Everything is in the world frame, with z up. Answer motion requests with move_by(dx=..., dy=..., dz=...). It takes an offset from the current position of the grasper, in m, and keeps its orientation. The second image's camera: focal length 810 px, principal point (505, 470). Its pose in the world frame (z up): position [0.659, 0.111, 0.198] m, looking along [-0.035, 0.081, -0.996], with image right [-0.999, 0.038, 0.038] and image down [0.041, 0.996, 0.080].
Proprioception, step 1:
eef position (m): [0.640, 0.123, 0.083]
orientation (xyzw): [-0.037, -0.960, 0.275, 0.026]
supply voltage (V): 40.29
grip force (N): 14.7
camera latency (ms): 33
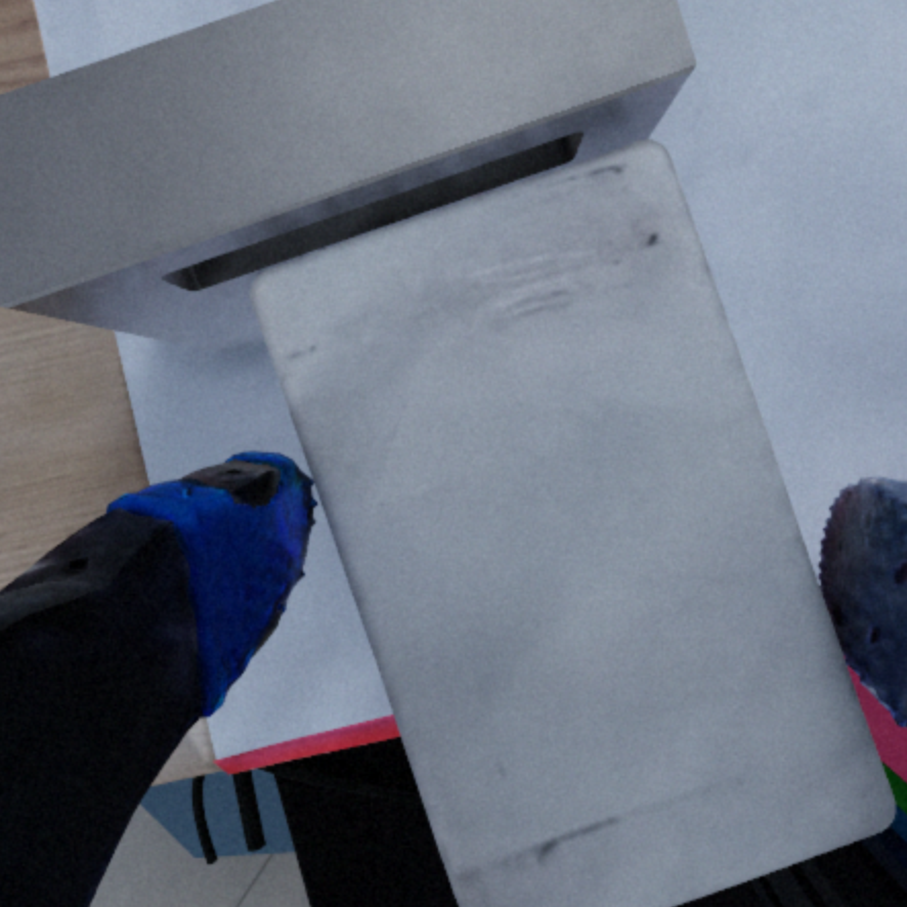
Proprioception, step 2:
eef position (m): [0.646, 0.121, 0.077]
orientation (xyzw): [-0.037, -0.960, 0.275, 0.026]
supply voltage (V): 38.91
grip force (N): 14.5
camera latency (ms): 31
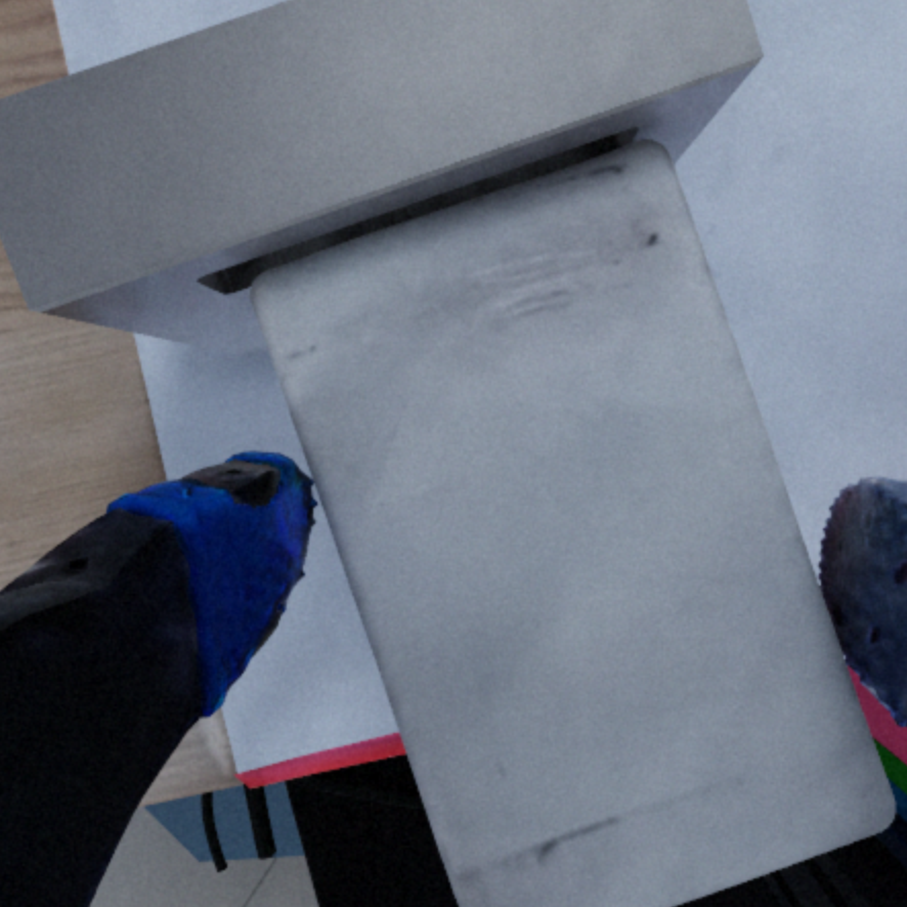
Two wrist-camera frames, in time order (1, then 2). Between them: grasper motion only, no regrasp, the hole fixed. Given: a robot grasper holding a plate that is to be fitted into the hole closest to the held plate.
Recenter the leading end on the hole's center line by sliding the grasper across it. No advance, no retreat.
move_by(dx=0.005, dy=0.001, dz=0.000)
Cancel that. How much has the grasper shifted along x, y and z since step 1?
[0.006, -0.002, -0.006]
